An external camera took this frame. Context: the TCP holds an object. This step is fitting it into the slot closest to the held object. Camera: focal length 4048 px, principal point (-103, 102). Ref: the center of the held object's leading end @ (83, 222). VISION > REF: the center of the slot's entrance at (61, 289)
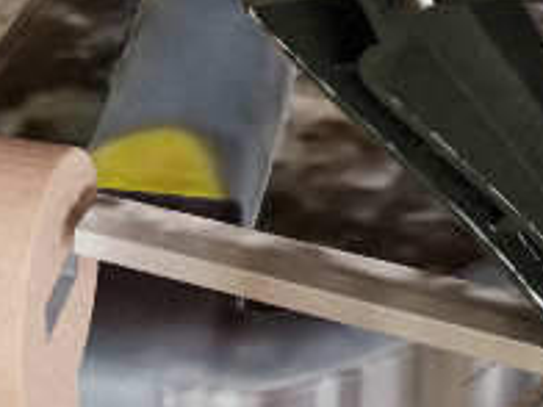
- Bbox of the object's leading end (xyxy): [67, 191, 99, 252]
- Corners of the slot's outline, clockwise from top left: (74, 244), (76, 274), (49, 335), (47, 304)
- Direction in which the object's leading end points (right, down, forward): [-0.91, -0.22, 0.34]
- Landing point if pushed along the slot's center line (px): (66, 219)

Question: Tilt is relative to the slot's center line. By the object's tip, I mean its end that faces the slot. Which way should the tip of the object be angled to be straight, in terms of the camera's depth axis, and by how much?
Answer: Toward the camera, 3°

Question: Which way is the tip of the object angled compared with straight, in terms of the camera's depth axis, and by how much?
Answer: Away from the camera, 3°

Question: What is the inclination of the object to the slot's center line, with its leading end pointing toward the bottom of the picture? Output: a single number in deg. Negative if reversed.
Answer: -6

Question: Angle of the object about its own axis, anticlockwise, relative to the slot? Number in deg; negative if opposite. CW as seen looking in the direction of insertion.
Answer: -12

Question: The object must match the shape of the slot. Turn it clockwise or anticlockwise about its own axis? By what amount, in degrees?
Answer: Anticlockwise, 12 degrees
